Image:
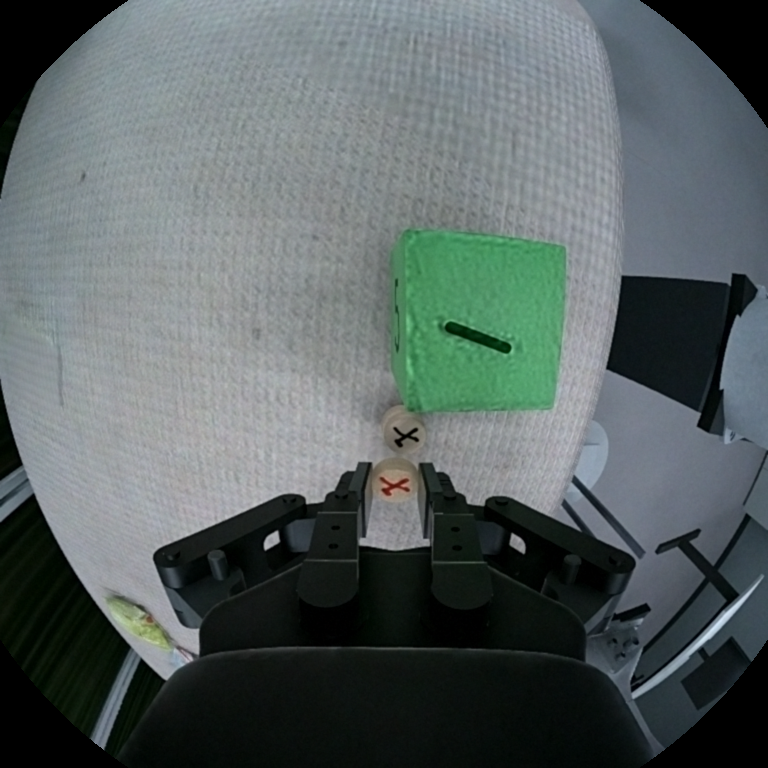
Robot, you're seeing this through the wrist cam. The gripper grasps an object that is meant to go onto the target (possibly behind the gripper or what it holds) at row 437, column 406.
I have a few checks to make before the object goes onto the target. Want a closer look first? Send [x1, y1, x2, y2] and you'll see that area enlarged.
[330, 370, 450, 490]
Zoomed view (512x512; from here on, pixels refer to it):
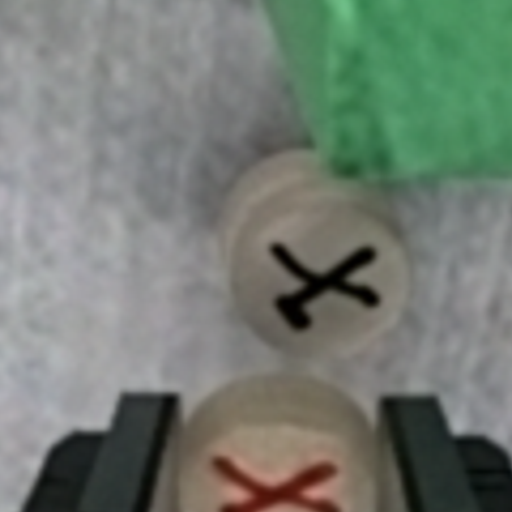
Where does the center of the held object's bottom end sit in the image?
(278, 443)
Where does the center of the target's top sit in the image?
(325, 288)
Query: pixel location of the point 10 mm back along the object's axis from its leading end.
(277, 499)
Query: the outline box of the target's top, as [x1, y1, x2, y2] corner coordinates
[236, 206, 412, 365]
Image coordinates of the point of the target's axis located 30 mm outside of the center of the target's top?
(353, 406)
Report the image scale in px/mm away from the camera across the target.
6.7
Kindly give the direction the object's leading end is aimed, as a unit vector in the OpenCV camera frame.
[0.04, -0.42, 0.91]
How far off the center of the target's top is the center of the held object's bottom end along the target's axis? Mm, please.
20.8 mm
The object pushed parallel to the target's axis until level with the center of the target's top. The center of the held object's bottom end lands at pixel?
(267, 359)
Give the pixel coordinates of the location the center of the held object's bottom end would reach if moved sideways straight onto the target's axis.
(343, 366)
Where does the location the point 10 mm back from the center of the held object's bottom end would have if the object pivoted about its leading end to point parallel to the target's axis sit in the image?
(285, 490)
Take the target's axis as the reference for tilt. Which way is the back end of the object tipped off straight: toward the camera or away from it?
The back end is tipped away from the camera.
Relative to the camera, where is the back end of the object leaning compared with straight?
Away from the camera
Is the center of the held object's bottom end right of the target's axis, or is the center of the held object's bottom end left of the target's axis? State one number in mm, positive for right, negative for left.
-9.3
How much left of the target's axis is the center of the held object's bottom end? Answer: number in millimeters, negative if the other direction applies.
+9.3
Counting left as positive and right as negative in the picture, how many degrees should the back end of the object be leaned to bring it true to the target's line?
-6°
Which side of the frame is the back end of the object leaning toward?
Left
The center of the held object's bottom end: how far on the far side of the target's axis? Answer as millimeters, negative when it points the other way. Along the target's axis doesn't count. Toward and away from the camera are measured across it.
+9.1
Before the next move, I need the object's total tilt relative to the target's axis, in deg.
9
